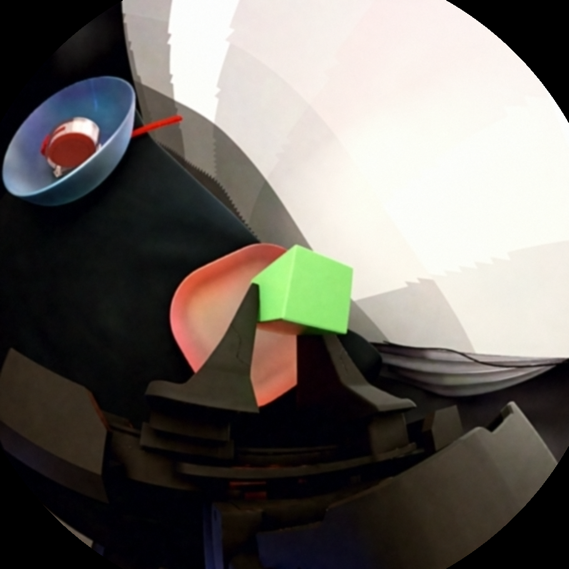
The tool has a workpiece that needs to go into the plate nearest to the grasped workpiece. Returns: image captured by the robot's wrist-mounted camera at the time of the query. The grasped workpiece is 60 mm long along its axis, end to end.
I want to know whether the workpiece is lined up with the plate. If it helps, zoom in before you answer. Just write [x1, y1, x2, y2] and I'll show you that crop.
[30, 170, 360, 500]
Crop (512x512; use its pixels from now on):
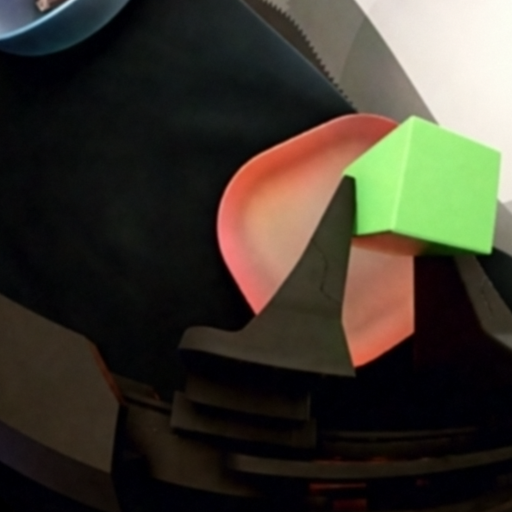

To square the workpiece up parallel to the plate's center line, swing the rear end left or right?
Left

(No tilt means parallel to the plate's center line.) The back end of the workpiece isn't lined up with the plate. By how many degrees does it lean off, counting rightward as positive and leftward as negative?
+3°

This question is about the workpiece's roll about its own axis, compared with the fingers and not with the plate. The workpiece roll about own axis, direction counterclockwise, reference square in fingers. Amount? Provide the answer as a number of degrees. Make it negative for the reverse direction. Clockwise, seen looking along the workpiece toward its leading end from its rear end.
0

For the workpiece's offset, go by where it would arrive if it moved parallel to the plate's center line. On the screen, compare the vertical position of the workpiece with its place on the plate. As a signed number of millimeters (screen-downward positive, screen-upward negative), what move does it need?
+14.8 mm

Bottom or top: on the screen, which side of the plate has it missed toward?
top

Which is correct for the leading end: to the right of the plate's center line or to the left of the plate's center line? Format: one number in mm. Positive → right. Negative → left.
-8.6

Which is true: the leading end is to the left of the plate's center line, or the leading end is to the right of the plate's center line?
Left

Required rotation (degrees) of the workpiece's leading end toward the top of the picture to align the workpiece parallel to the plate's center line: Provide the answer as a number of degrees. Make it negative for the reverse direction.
5

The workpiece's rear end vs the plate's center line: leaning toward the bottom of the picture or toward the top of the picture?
Up
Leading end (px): [369, 213]
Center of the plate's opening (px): [354, 243]
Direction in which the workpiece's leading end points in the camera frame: [-0.41, 0.20, 0.89]
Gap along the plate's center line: 55.5 mm
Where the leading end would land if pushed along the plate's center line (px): [339, 216]
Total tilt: 6°
